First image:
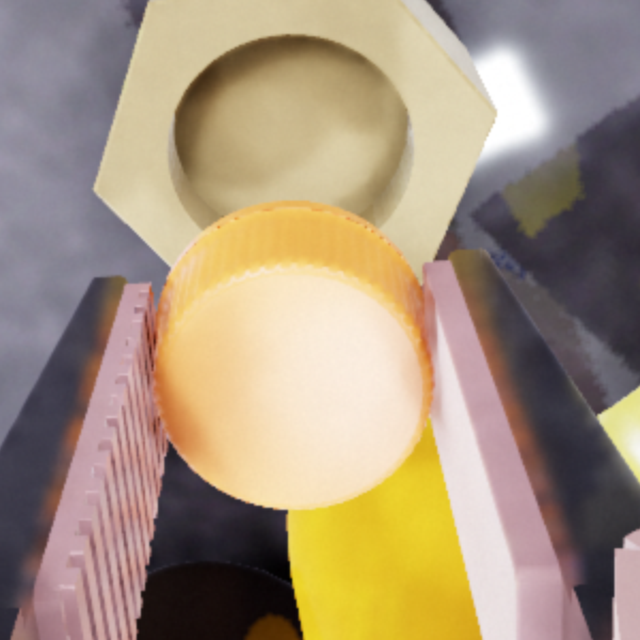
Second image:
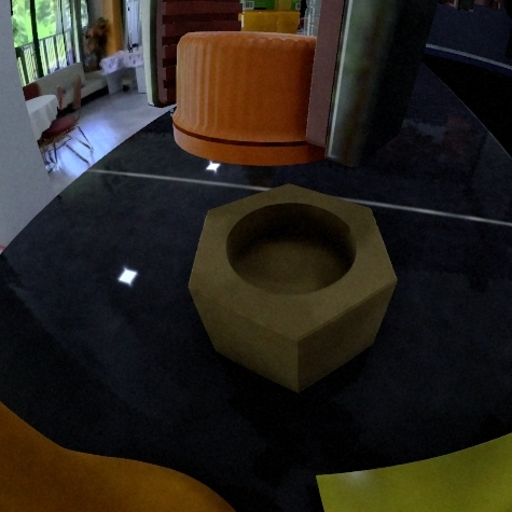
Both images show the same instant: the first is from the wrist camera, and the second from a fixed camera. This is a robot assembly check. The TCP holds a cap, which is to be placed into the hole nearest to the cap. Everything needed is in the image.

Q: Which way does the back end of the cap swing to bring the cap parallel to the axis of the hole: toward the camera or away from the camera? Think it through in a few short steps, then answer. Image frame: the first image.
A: If it were straight, the cap would be seen about 29° from end-on
It's seen about 24° from end-on
Its back end leans 29 - 24 = 5° toward the camera, so its leading end points away from the camera
Answer: Away

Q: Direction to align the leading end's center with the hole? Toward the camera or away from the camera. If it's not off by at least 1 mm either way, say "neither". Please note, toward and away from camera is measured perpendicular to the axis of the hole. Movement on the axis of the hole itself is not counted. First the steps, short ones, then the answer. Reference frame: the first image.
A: The first image: leading end at (290, 327), hole at (289, 154)
The second image: leading end at (262, 128), hole at (291, 241)
Let g be the gap along the axis, d the offset away from the first image's camera, and s the offset to the right in the first image
s ≈ 0.0 mm
In the first image it looks 20.7 mm out along the axis: 0.35 g + 0.94 d = 20.7
In the second image it looks 20.4 mm out along the axis: 0.73 g - 0.53 d - 0.43 s = 20.4
Solving: g = 34.6 mm, d = 9.1 mm
Answer: Toward

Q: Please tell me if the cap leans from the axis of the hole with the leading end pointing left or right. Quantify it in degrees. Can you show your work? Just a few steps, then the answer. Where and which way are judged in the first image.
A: Leading end at (290, 327)
10 mm back along its center line: (291, 363)
If it were straight, that would be at (291, 371)
The difference has a component of 0.4 px right
At about 8.96 px/mm, that's 0.4 / 8.96 = 0.0 mm
Its back end leans asin(0.0 / 10) = 0° that way
Answer: 0°
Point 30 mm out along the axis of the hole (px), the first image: (290, 243)
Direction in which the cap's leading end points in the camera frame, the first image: [0.10, -0.34, 0.94]
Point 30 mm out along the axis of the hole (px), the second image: (292, 136)
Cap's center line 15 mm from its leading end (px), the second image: (268, 47)
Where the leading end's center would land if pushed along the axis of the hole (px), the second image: (268, 260)
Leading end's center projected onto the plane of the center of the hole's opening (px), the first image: (290, 212)
